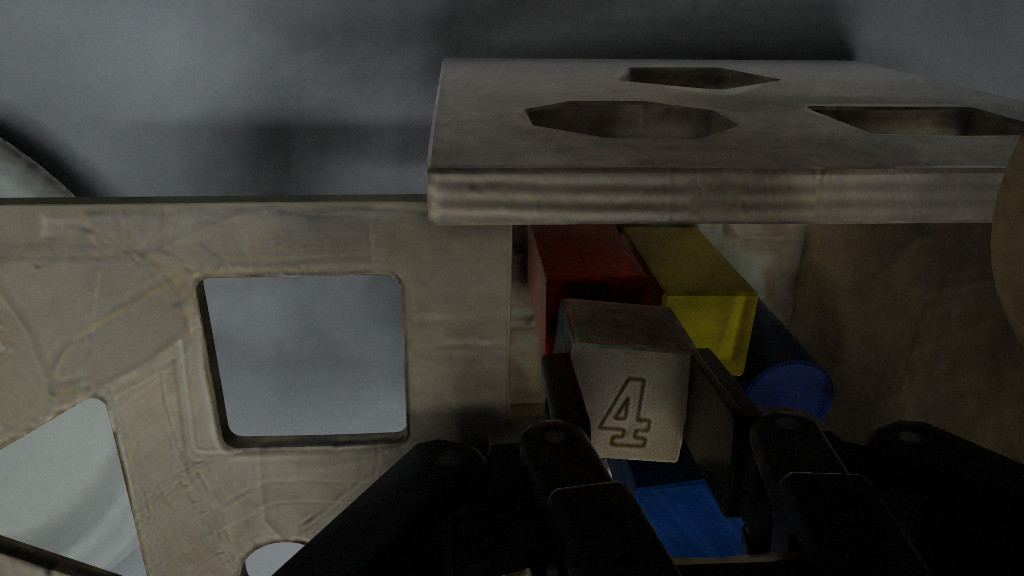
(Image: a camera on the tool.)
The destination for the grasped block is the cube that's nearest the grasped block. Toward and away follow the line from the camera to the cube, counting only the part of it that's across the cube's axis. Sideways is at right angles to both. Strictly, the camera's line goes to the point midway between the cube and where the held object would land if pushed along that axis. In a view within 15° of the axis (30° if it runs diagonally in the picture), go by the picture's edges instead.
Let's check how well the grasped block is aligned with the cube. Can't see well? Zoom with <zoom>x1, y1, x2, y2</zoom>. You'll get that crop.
<zoom>450, 180, 720, 450</zoom>
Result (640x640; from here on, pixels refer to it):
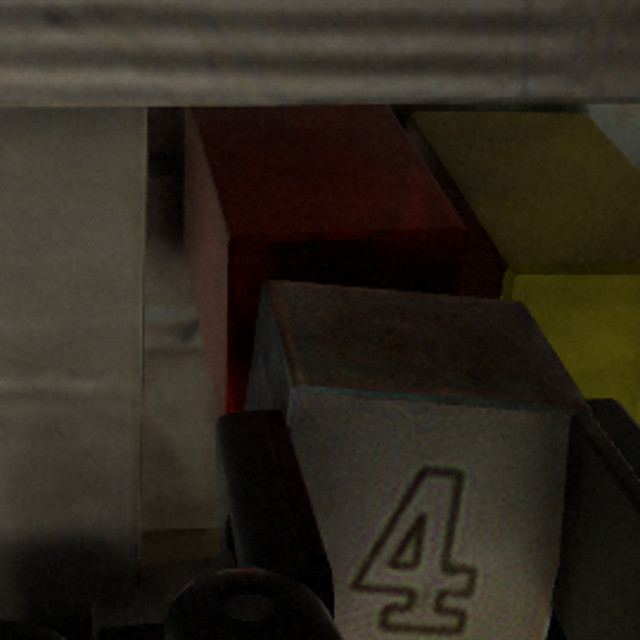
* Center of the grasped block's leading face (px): (374, 409)
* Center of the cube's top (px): (345, 342)
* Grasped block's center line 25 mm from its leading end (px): (416, 520)
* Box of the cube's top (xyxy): [225, 228, 471, 451]
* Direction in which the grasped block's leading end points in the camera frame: [-0.04, -0.36, 0.93]
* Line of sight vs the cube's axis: 29°
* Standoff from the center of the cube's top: 16.7 mm
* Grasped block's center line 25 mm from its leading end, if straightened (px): (423, 532)
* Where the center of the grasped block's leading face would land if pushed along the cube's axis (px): (347, 341)
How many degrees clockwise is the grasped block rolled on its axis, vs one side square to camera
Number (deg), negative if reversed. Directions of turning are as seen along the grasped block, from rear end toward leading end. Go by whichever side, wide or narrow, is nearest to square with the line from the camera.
27
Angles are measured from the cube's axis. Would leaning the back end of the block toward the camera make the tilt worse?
Yes
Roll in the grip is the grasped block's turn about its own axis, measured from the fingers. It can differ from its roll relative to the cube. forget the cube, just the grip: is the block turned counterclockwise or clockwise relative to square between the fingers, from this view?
clockwise
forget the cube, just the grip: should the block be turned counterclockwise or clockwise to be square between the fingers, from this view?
counterclockwise
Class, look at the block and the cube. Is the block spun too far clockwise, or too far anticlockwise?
clockwise
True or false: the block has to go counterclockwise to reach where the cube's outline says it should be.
True.
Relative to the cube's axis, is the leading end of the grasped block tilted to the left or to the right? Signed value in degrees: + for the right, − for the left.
0
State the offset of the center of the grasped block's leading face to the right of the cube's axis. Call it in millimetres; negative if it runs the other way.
0.3
